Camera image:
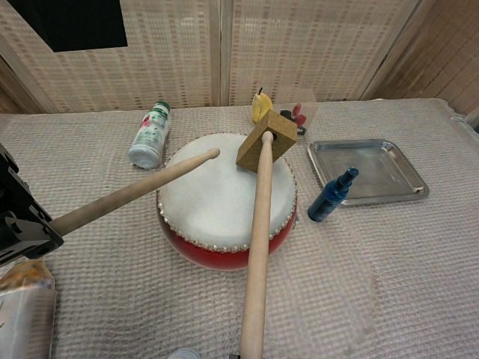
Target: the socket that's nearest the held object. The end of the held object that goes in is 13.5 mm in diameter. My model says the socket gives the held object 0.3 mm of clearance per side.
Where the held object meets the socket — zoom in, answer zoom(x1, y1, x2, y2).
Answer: zoom(220, 90, 320, 190)
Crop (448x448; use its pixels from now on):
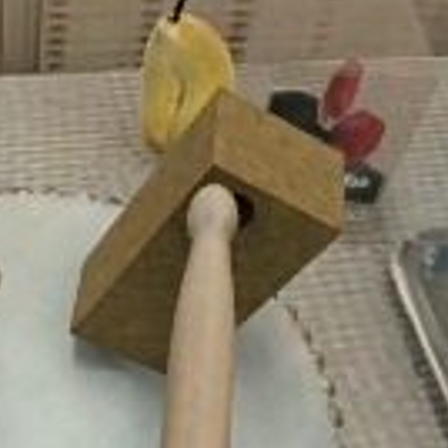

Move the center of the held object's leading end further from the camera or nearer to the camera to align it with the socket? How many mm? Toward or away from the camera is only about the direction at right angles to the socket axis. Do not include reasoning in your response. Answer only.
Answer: further, 7.9 mm

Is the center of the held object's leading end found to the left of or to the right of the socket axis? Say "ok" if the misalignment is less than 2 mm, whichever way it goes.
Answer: left

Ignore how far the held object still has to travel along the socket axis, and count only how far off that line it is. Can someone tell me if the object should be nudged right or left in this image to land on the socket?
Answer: It should be nudged right.
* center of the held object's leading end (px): [214, 191]
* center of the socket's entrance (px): [229, 211]
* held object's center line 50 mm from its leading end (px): [203, 332]
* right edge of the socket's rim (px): [255, 213]
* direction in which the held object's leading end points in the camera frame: [0.13, -0.81, 0.57]
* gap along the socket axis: 0.7 mm
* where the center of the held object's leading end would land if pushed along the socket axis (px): [214, 189]
